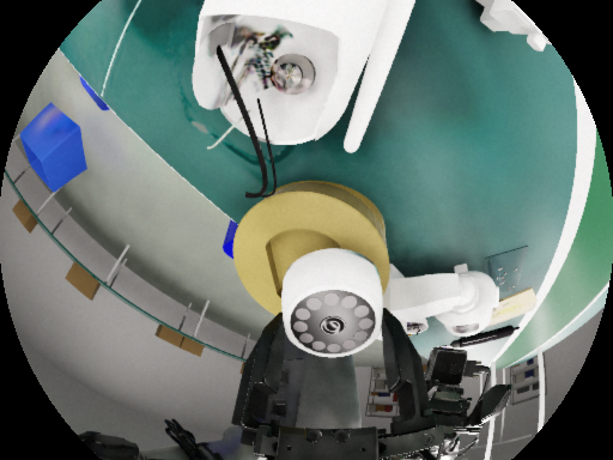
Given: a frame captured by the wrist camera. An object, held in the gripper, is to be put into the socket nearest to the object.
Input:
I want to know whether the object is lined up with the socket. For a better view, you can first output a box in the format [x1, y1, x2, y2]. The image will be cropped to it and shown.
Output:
[230, 180, 450, 400]
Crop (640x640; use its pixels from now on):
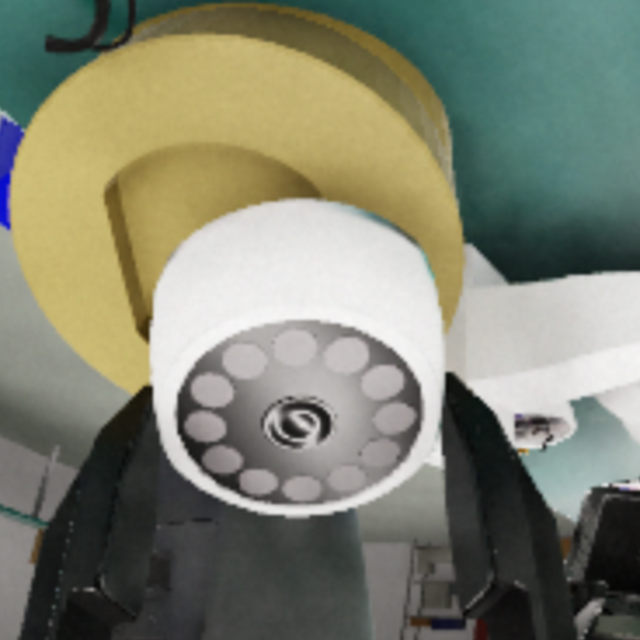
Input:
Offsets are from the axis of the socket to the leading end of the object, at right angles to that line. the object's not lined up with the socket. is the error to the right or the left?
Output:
to the right
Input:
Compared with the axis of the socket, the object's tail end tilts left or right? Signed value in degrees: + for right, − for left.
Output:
+5.6
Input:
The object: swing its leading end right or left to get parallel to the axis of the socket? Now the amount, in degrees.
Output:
right, 5.6 degrees
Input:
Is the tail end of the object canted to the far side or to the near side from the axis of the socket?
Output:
near side
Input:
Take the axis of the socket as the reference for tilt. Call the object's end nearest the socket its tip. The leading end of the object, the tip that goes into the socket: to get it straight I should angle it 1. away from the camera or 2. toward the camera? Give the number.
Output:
2
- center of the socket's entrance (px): (218, 273)
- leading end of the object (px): (299, 351)
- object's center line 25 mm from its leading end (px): (299, 413)
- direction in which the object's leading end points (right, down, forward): [0.11, -0.25, 0.96]
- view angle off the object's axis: 33.5 degrees
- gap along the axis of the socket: 27.1 mm
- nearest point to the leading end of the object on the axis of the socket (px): (192, 331)
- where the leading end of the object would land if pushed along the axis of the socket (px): (312, 288)
